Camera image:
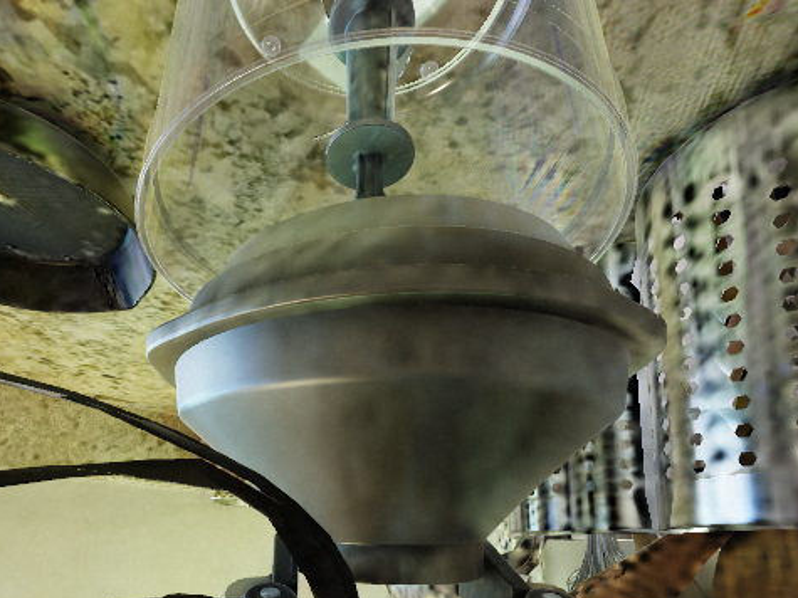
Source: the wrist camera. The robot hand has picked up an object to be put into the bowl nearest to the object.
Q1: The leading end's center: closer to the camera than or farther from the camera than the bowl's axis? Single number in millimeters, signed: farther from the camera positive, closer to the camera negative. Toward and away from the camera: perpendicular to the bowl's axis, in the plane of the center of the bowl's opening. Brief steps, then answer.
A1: Leading end at (390, 294), bowl at (372, 257)
Gap along the axis ≈ 8.9 mm
Pushed straight in, it lands at (390, 267)
Its miss has a component of 10.7 px farther from the camera
Scale that way ≈ 1.83 px/mm
Offset = 10.7 / 1.83 = 5.8 mm
Final answer: 5.8
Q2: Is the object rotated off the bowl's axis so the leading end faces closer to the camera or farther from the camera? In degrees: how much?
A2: Closer, 5 degrees
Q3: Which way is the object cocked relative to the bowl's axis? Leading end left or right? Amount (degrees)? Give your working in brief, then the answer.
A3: Leading end at (390, 294)
50 mm back along its center line: (389, 454)
If it were straight, that would be at (391, 452)
The difference has a component of 1.1 px left
At about 3.34 px/mm, that's 1.1 / 3.34 = 0.3 mm
Its tail end leans asin(0.3 / 50) = 0° that way
Final answer: 0 degrees
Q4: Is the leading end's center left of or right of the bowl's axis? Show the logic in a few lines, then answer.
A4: Leading end at (390, 294), bowl at (372, 257)
Gap along the axis ≈ 8.9 mm
Pushed straight in, it lands at (390, 267)
Its miss has a component of 17.6 px right
Scale that way ≈ 3.27 px/mm
Offset = 17.6 / 3.27 = 5.4 mm
Final answer: Right
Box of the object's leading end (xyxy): [221, 190, 576, 346]
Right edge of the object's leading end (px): (567, 286)
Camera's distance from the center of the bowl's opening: 16.9 cm
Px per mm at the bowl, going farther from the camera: 1.9
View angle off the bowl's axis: 58 degrees
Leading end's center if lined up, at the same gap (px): (372, 285)
